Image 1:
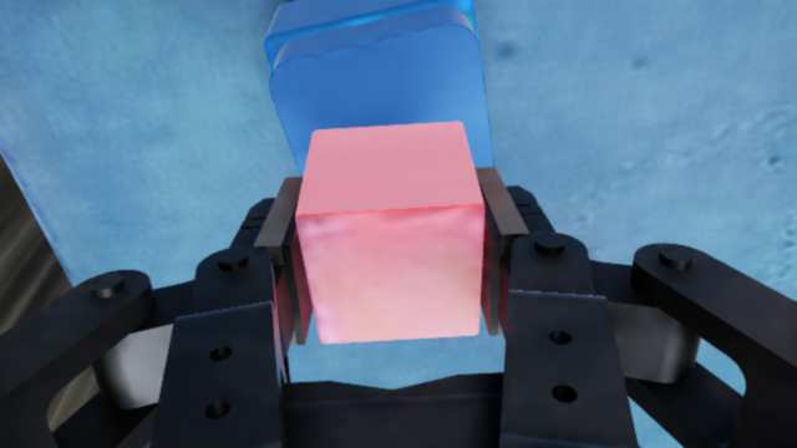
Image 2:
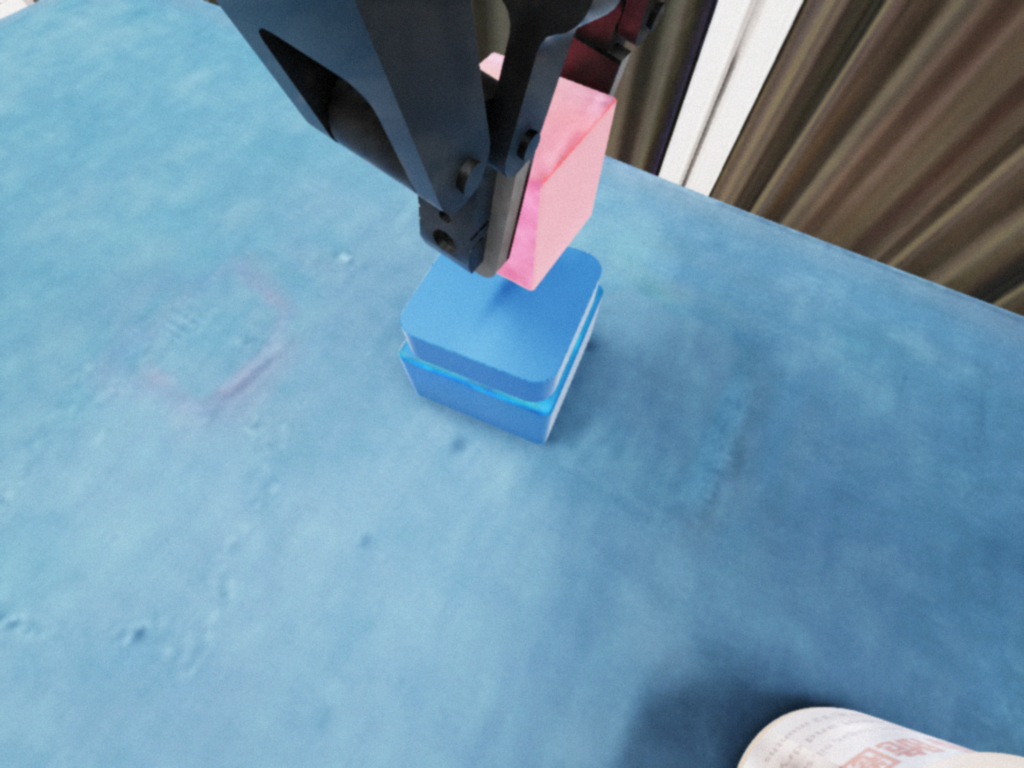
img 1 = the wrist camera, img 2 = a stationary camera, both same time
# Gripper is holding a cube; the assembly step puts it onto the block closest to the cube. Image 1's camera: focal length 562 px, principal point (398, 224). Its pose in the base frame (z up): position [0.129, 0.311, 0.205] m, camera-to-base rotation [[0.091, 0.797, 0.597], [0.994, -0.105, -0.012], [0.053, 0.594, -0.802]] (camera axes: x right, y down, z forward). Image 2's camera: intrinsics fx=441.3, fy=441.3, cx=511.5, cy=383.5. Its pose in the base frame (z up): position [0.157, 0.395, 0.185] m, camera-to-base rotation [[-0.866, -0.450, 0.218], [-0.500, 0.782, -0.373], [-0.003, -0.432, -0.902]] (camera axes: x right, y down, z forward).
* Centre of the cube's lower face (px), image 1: (391, 187)
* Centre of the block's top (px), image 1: (390, 139)
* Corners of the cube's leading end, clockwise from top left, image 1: (312, 128), (462, 119), (460, 238), (330, 246)
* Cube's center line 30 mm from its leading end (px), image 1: (394, 264)
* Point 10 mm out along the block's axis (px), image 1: (391, 155)
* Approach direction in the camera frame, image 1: [-0.05, -0.59, 0.80]
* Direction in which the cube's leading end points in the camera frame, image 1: [-0.03, -0.59, 0.81]
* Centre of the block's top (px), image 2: (503, 291)
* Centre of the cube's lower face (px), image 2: (512, 228)
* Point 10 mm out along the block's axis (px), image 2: (503, 273)
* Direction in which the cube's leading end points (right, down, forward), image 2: [-0.02, 0.45, 0.89]
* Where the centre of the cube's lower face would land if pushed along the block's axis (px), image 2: (512, 294)
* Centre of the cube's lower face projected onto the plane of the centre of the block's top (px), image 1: (387, 129)

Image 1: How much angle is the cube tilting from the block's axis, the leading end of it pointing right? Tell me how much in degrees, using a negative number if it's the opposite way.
1.5

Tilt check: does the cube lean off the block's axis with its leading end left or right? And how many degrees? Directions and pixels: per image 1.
Right, 1.5 deg

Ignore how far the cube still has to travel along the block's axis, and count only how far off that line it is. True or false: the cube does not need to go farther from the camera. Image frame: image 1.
False

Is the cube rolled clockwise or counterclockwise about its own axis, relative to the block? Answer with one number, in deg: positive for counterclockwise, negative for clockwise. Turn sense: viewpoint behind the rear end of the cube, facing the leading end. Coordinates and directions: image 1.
-8.5

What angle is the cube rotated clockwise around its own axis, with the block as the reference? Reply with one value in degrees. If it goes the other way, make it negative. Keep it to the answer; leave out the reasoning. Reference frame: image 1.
8.5
